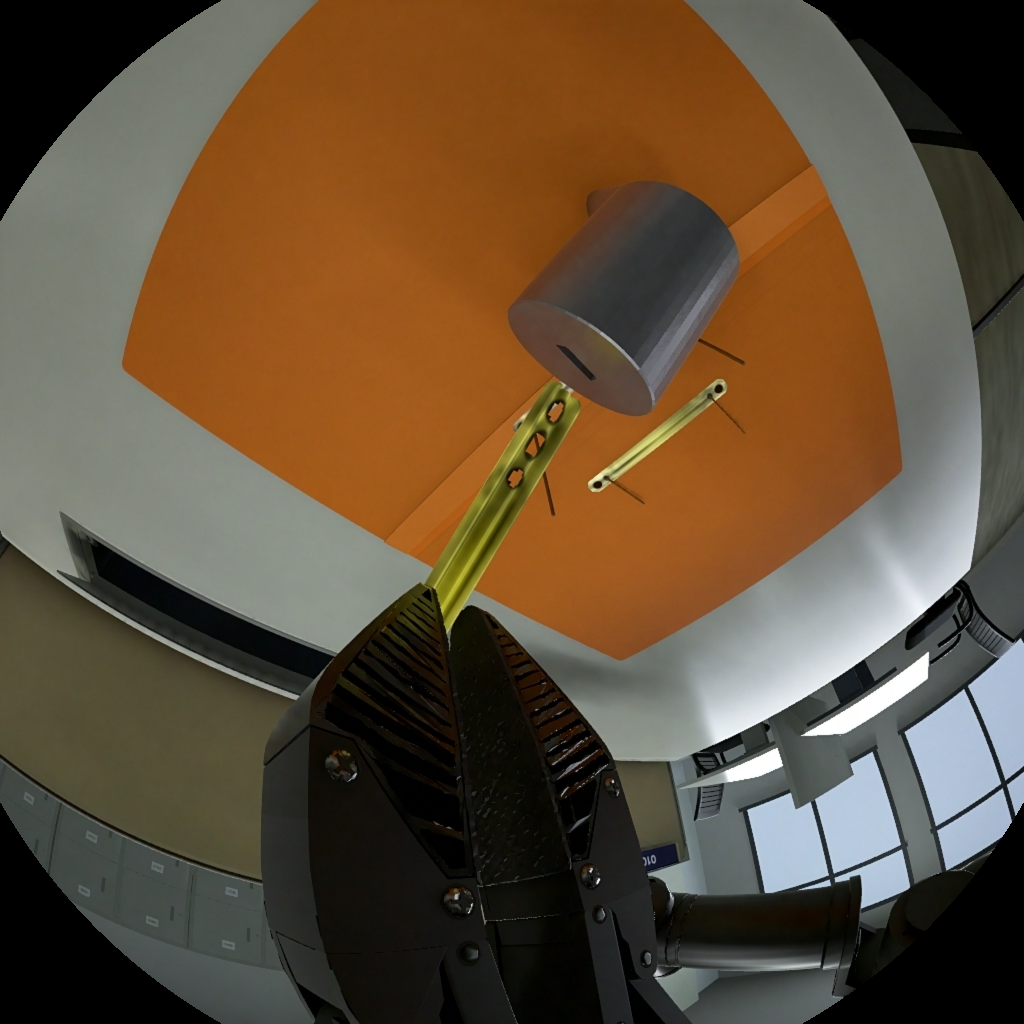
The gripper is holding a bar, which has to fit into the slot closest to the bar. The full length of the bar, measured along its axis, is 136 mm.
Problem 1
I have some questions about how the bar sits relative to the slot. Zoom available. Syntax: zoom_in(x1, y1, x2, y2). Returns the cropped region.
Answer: zoom_in(410, 320, 660, 570)
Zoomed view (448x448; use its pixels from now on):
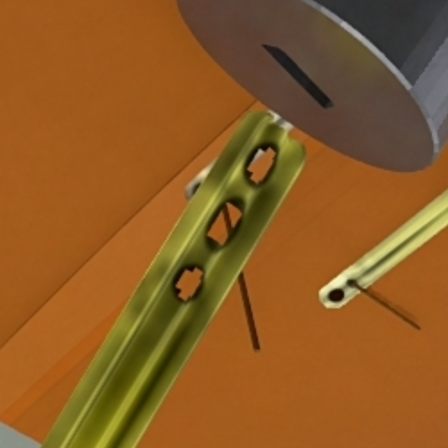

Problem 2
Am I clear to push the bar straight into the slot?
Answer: No. Tilt the bar's back end 4.2° to the left and 6.2° further from the camera, pivoting on its leading end. Move the bar 3.0 mm to the left and 4.7 mm further from the camera. Then guide it straight in.
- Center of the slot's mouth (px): (300, 77)
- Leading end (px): (284, 129)
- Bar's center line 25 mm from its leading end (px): (202, 264)
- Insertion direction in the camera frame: [0.58, -0.81, -0.03]
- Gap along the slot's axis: 10.5 mm
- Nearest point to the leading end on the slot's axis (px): (264, 125)
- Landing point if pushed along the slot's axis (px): (321, 79)
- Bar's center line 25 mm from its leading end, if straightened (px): (190, 258)
